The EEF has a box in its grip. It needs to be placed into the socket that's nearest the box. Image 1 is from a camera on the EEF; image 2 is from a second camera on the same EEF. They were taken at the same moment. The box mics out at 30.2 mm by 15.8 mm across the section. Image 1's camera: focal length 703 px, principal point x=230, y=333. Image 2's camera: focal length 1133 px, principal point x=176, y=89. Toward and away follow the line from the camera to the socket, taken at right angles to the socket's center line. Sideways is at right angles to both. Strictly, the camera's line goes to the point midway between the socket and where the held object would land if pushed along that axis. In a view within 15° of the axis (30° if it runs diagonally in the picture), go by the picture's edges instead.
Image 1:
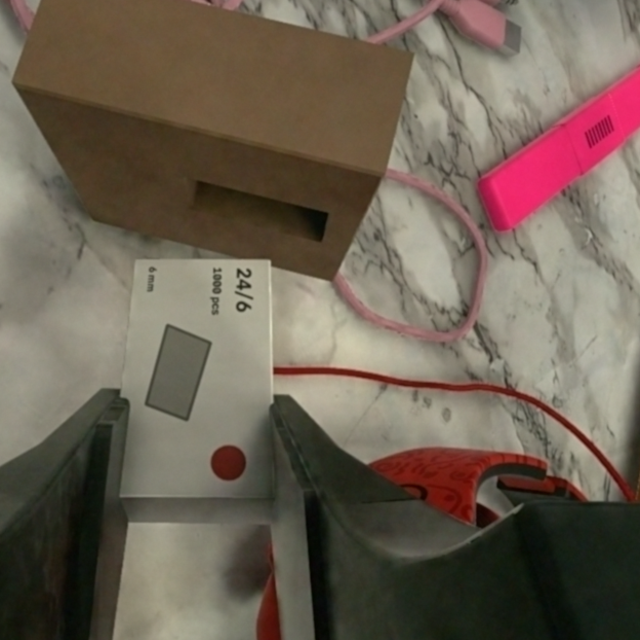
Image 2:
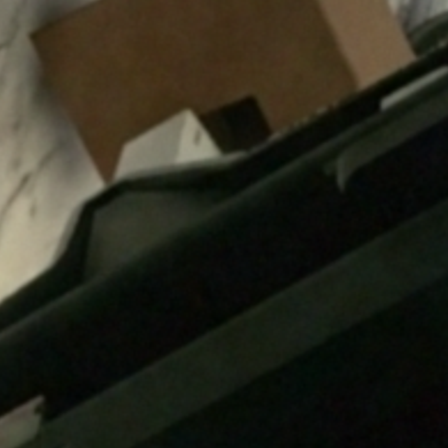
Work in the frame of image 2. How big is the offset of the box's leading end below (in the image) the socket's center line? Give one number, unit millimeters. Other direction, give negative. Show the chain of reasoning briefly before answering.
Leading end at x=198, y=183, socket at x=252, y=178
Gap along the axis ≈ 19.9 mm
Pushed straight in, it lands at x=244, y=146
Its miss has a component of 29.9 px toward the top of the picture
Scale that way ≈ 4.59 px/mm
Offset = 29.9 / 4.59 = 6.5 mm
Final answer: -6.5

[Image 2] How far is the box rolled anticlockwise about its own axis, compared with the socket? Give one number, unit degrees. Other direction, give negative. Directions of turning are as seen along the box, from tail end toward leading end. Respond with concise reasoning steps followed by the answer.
Across its leading end, its midline runs from x=166, y=200 to x=230, y=165
Matched to the socket, that would run from x=165, y=199 to x=231, y=166
So it's rolled about 2° anticlockwise
Final answer: 2

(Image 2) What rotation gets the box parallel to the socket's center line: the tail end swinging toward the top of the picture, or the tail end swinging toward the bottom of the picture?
up

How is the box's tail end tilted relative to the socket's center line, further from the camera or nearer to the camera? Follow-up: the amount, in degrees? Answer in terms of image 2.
nearer, 17°
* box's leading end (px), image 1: x=203, y=279
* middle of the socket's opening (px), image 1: x=255, y=211
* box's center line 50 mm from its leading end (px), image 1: x=194, y=487
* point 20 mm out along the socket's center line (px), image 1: x=234, y=289
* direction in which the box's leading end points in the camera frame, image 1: [0.01, -0.85, 0.53]
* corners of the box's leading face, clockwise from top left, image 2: x=124, y=144, x=188, y=107, x=270, y=221, x=207, y=254
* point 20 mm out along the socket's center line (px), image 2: x=207, y=217
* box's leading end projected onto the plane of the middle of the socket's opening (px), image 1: x=226, y=201
